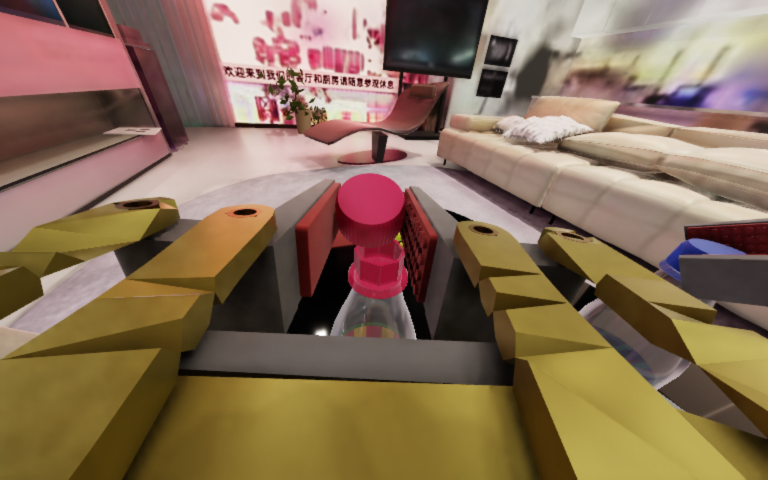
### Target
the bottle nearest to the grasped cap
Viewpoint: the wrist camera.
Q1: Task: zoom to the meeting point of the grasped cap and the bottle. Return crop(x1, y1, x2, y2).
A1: crop(300, 170, 440, 310)
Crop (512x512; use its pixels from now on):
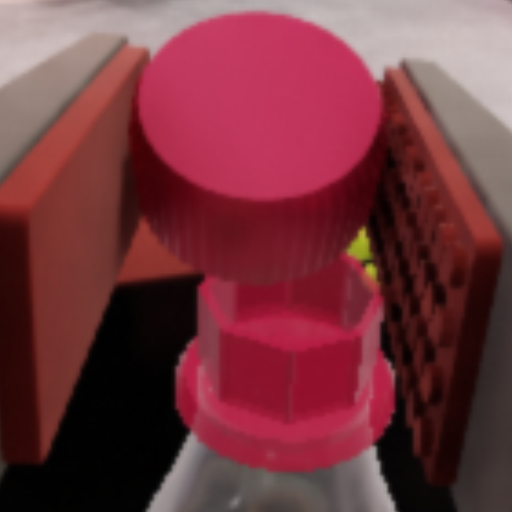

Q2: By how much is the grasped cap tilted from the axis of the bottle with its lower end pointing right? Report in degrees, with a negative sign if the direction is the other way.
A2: -1

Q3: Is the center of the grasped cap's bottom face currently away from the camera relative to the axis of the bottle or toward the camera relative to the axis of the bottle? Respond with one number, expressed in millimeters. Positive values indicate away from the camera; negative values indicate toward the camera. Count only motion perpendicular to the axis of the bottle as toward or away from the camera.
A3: +4.9

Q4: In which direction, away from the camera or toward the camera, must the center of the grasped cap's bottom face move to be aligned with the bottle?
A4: toward

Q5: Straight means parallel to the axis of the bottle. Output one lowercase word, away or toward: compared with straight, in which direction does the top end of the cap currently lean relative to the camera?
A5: toward

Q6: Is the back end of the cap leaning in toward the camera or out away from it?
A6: toward

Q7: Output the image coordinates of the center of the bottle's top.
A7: (292, 290)

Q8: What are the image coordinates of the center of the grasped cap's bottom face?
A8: (256, 180)

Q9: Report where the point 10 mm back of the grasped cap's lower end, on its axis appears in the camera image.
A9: (258, 132)

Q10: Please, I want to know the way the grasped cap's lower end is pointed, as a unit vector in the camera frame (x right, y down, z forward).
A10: [-0.08, 0.50, 0.86]

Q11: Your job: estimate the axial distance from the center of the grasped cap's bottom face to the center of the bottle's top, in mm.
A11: 13.6 mm

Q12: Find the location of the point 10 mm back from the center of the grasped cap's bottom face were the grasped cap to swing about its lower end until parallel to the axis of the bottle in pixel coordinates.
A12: (259, 109)

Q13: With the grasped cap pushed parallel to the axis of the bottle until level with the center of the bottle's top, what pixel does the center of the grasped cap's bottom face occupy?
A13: (253, 267)
